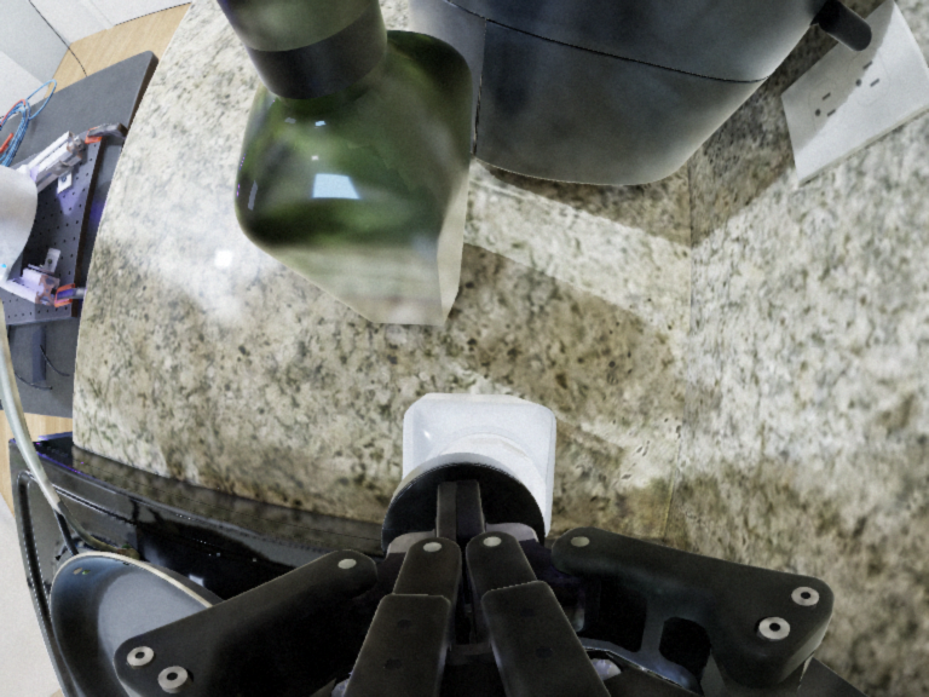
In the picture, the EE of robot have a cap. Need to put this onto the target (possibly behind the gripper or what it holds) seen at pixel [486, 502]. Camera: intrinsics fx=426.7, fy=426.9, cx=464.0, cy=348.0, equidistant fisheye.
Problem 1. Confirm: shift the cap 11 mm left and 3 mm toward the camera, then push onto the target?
No. That move goes the wrong way. Move the cap 11 mm right and 3 mm toward the camera. Then slide it straight on.
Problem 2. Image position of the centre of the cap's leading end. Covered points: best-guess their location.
(461, 522)
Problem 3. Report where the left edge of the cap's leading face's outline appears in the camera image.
(389, 534)
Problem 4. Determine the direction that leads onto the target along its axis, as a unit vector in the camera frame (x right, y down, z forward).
[-0.04, 0.06, 1.00]
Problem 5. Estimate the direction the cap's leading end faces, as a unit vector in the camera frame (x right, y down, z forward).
[-0.06, 0.06, 1.00]
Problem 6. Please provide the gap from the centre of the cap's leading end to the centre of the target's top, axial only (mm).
10
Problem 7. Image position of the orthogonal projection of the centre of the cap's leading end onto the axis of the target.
(488, 510)
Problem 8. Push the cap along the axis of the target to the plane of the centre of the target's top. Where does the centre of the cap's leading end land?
(460, 514)
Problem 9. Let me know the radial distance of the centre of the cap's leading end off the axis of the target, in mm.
11
